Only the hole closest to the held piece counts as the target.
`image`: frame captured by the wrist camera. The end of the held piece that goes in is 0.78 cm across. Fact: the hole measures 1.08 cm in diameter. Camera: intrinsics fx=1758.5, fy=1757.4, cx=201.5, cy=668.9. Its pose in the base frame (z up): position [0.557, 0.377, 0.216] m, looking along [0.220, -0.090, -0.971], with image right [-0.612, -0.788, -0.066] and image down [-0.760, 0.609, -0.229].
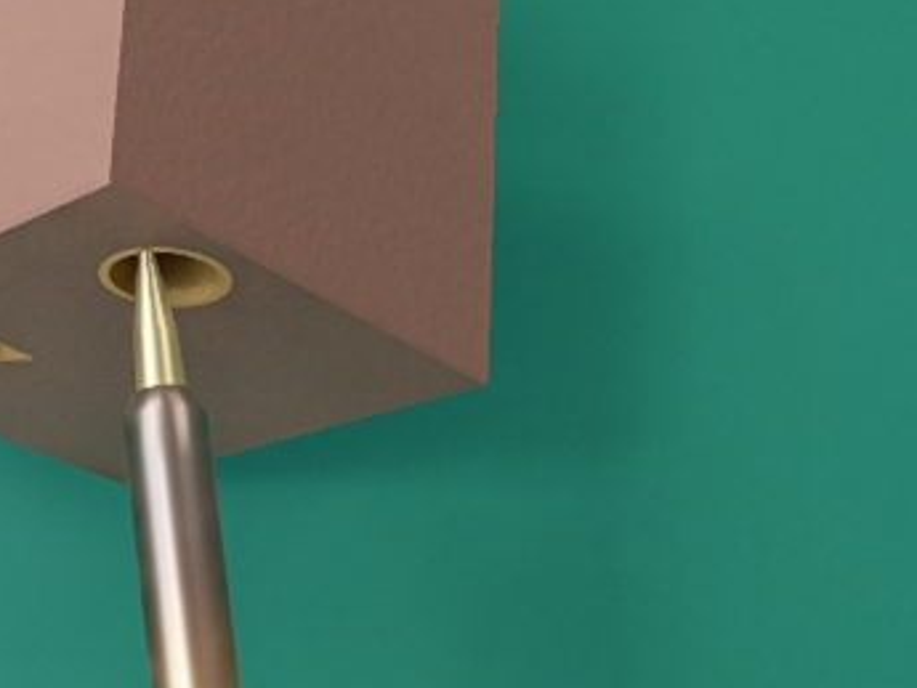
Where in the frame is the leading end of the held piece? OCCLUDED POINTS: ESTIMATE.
(145, 248)

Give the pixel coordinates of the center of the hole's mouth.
(165, 278)

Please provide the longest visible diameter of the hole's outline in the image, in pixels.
115 px

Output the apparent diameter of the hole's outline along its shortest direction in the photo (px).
50 px

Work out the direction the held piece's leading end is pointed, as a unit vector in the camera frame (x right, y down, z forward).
[-0.11, -0.98, 0.15]

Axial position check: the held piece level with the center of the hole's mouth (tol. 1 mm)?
Yes

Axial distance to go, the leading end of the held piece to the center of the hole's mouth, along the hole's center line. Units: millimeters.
0.7 mm

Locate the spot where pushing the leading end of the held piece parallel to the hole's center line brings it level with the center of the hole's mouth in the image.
(145, 241)

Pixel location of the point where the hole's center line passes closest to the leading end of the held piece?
(164, 284)

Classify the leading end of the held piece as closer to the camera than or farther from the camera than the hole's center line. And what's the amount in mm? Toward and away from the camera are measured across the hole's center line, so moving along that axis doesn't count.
Closer, 7.2 mm

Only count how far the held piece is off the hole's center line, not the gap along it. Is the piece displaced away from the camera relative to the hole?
No

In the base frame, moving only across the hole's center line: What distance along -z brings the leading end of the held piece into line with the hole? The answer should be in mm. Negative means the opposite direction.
7.4

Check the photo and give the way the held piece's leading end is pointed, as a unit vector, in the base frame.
[0.85, -0.52, 0.08]

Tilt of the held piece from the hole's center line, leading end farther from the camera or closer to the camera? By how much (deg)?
Closer, 3 degrees

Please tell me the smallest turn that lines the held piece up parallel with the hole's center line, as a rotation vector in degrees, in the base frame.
[3, 4, -10]

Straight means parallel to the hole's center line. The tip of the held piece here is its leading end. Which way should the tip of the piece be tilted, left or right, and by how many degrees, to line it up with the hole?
Right, 10 degrees

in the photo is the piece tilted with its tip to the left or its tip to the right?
left

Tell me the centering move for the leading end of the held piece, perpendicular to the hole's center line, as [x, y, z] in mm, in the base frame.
[-0.8, -0.9, -7.4]
